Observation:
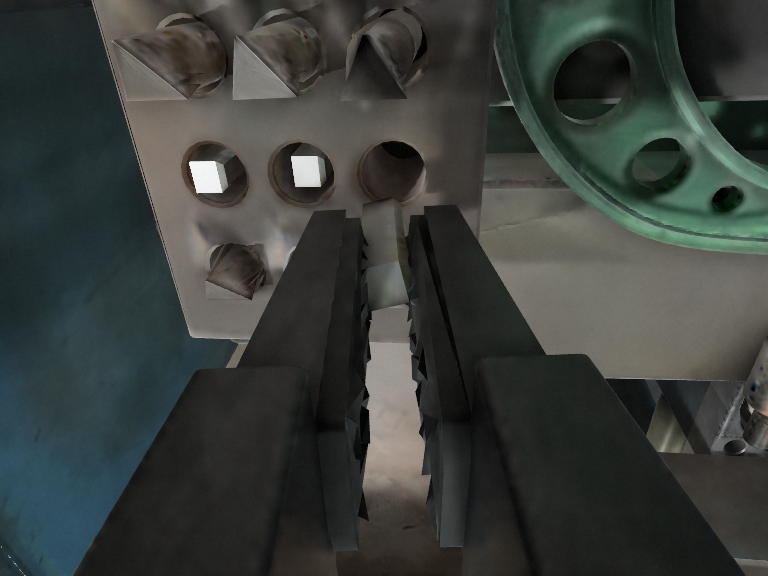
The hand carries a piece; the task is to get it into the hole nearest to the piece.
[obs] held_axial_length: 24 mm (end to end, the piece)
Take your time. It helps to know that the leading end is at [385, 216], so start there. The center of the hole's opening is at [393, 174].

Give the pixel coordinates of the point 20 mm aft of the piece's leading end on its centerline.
[387, 272]
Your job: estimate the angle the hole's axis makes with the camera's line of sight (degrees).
19°
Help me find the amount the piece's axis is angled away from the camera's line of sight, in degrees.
21°
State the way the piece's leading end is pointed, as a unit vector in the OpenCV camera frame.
[-0.01, -0.48, 0.87]
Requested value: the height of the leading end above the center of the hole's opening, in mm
12.8 mm
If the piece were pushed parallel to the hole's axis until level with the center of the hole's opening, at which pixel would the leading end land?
[392, 189]
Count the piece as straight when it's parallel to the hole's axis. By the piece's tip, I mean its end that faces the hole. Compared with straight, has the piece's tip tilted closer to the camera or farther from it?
Farther from the camera.
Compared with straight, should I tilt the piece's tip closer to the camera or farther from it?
Closer to the camera.
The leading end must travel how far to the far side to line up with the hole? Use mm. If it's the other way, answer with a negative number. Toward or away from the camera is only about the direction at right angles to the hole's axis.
-2.8
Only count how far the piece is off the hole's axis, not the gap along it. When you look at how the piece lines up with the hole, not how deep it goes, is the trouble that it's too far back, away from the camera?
Yes
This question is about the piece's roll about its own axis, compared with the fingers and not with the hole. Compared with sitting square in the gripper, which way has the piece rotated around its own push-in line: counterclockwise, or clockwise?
It has rotated counterclockwise, by 12 degrees.
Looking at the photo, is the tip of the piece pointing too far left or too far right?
It's pointing too far left.
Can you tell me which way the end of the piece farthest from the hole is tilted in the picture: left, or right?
Right
